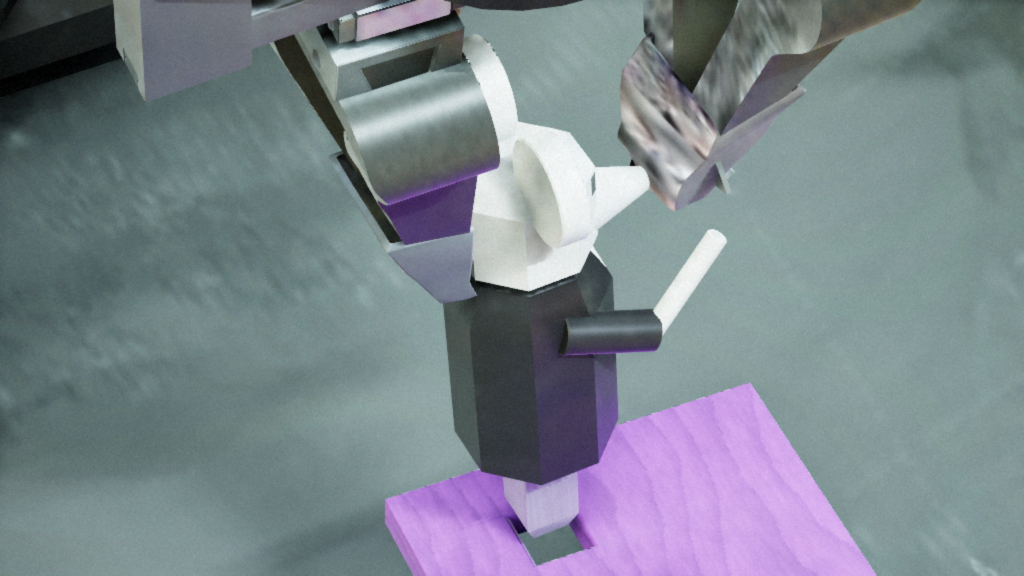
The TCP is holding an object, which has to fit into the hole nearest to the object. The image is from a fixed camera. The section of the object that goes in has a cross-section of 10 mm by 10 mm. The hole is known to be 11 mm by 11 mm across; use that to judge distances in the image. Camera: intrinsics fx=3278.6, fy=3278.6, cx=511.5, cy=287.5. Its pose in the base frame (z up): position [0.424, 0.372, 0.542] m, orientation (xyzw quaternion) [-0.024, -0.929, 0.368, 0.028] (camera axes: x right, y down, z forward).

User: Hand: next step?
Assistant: Tilt the object's upper end 5° right, pivoting on its leading end. Move the object 0.2 cm right and 0.1 cm to the near side. Then slide it straight in.
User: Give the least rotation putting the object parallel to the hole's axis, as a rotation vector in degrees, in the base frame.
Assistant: [-3, -5, 0]
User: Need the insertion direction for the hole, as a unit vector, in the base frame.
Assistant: [0.00, 0.00, -1.00]
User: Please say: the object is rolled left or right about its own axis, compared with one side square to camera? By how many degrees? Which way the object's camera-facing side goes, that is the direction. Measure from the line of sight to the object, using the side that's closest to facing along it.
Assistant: right, 23°
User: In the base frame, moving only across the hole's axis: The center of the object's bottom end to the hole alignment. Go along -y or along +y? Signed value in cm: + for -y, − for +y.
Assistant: -0.1
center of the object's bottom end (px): [542, 518]
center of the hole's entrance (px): [552, 530]
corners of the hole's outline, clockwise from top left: [508, 516], [568, 497], [596, 544], [535, 564]
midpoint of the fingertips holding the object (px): [546, 237]
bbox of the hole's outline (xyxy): [508, 497, 596, 564]
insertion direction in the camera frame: [-0.04, 0.69, 0.73]
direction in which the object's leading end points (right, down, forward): [0.05, 0.71, 0.70]
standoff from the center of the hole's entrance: 0.2 cm
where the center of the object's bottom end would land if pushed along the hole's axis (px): [542, 524]
